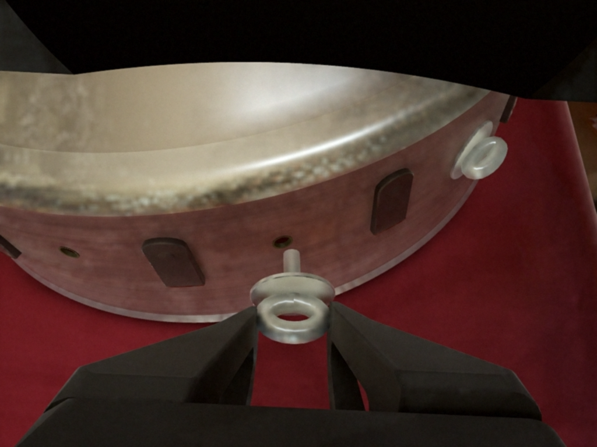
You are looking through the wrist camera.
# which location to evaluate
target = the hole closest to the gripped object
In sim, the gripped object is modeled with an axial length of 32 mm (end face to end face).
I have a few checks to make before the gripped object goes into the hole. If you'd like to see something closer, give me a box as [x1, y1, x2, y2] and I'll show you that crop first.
[210, 180, 380, 350]
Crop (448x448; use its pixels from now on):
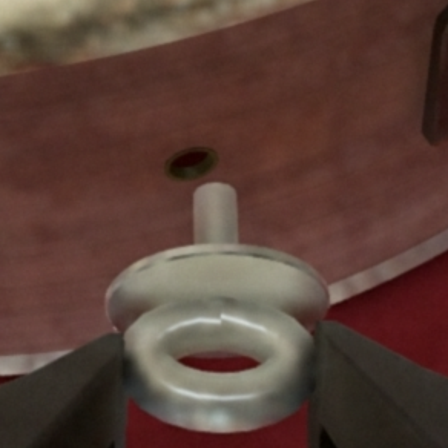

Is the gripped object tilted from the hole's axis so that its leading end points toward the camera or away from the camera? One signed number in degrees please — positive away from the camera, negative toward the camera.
3

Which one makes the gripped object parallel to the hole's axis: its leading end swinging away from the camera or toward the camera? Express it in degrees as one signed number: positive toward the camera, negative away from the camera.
3
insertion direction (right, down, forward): [-0.25, -0.79, 0.57]
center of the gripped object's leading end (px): (215,194)
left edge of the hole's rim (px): (170,172)
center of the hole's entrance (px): (191,165)

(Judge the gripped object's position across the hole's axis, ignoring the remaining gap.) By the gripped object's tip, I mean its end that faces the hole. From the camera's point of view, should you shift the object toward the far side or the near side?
The far side

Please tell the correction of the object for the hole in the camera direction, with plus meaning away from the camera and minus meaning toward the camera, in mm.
+7.8 mm
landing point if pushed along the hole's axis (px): (196,131)
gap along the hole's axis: 10.3 mm
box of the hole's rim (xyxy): [170, 152, 213, 178]
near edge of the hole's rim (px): (188,153)
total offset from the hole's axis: 8.1 mm
